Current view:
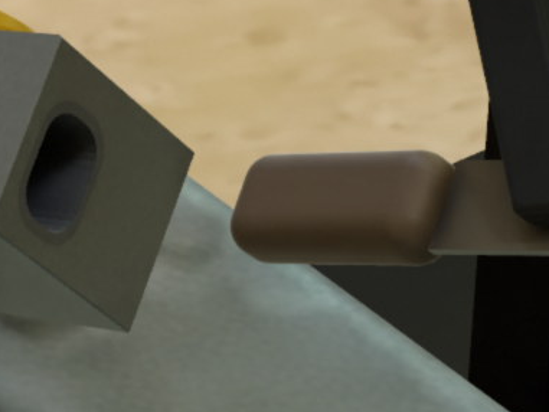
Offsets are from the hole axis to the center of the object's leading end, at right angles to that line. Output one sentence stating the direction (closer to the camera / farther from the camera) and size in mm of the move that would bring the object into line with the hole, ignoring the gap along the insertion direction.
Move it 3.8 mm closer to the camera.
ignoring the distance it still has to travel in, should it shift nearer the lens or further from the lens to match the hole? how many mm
nearer the lens, 3.8 mm
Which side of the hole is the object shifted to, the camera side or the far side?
The far side, 3.8 mm.
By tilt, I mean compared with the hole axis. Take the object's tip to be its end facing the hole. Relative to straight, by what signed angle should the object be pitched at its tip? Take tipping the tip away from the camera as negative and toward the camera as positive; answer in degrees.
+10°
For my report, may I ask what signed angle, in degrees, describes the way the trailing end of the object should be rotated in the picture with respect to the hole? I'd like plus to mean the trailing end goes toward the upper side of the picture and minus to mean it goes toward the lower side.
-5°
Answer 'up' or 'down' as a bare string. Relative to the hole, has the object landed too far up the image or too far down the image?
down
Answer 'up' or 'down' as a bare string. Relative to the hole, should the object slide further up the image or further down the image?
up
